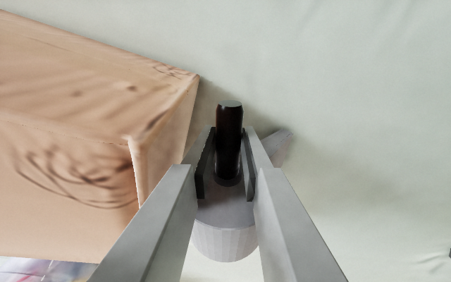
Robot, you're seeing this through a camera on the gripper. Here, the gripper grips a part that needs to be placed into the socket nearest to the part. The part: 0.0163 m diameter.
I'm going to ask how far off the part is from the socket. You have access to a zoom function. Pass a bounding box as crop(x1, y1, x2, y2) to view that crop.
crop(180, 110, 310, 240)
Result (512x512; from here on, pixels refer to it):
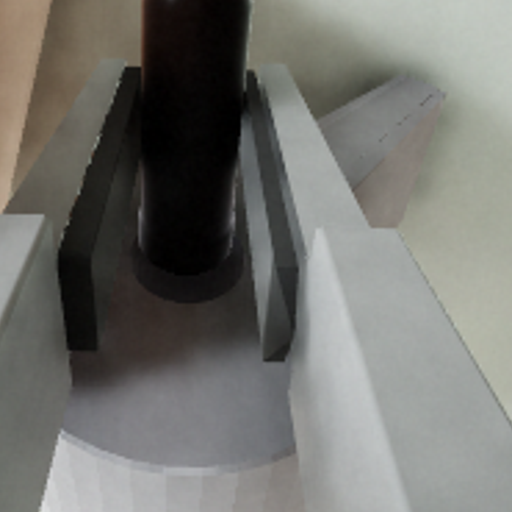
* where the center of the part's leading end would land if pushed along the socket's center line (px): [185, 240]
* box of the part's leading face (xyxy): [139, 207, 231, 275]
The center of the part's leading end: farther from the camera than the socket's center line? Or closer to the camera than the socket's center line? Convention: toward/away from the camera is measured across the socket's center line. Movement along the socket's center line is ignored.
farther
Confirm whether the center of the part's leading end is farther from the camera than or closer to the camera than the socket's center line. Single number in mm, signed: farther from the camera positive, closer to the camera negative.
3
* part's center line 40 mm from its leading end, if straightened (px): [193, 27]
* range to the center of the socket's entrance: 9.3 cm
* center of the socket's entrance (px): [187, 254]
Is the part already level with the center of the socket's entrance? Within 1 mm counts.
yes
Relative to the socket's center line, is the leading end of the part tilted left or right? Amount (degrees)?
0°
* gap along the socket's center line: 0 mm
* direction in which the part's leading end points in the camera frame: [-0.03, 0.84, 0.53]
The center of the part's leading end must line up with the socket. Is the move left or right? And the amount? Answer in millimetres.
0 mm
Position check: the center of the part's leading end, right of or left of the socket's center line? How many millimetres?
0 mm
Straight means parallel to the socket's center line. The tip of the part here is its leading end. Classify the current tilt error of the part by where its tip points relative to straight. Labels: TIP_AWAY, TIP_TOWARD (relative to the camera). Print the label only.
TIP_TOWARD
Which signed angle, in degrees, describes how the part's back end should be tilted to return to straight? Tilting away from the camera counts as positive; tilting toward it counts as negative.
-2°
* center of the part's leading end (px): [185, 239]
